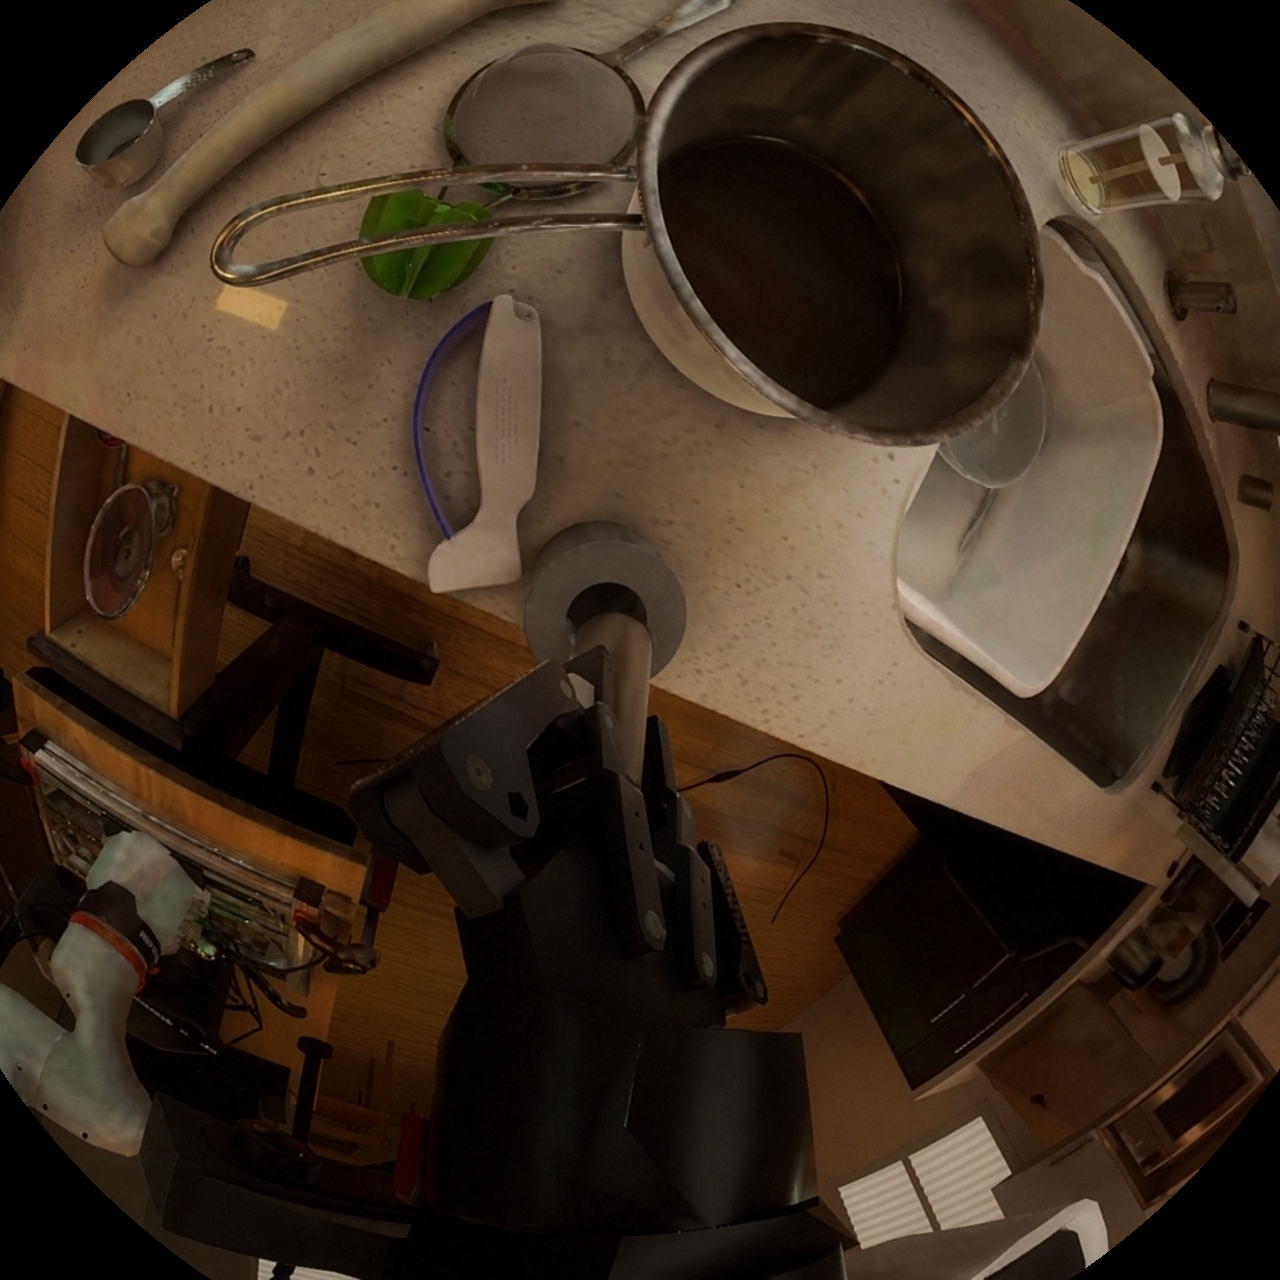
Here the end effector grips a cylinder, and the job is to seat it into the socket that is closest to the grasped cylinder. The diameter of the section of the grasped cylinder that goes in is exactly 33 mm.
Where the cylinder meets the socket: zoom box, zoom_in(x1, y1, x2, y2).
zoom_in(530, 540, 700, 710)
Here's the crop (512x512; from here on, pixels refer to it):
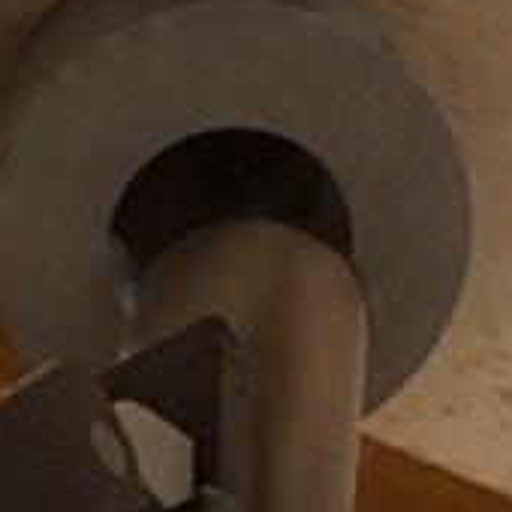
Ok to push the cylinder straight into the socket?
No. Tilt the cylinder's rear end 15.5° right and 8.5° toward the camera, pivoting on its leading end. Shift the cylinder 3.6 mm toward the camera. Then guide it straight in.
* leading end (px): (253, 308)
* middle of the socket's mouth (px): (230, 247)
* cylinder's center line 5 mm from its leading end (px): (249, 329)
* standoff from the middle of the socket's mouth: 14.9 mm
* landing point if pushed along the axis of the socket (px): (241, 267)
